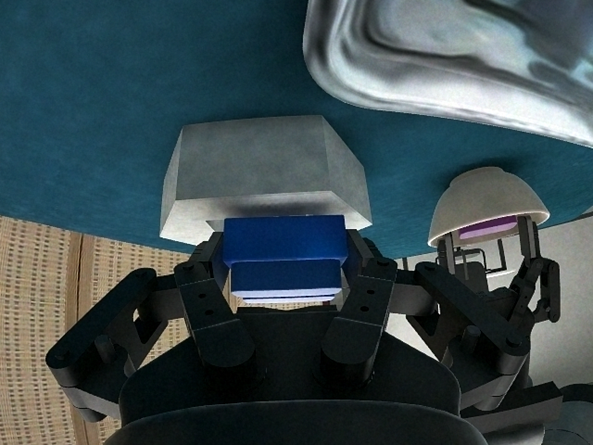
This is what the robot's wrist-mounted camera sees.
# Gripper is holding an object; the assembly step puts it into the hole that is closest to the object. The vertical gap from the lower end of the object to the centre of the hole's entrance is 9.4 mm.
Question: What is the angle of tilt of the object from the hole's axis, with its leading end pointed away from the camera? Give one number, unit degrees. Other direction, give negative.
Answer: 5
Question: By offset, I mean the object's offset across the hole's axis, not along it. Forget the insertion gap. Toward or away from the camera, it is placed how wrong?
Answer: Too much toward the camera
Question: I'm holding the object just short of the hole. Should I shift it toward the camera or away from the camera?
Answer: I should shift it away from the camera.
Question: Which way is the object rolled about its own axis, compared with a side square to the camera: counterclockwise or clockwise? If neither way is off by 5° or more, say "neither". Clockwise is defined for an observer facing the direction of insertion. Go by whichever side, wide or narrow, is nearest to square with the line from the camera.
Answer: neither
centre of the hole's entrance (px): (263,231)
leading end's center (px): (285,235)
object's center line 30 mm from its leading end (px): (286,285)
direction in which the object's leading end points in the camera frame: [-0.04, -0.93, 0.36]
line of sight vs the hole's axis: 75°
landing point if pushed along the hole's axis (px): (284,220)
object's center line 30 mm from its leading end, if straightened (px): (288,286)
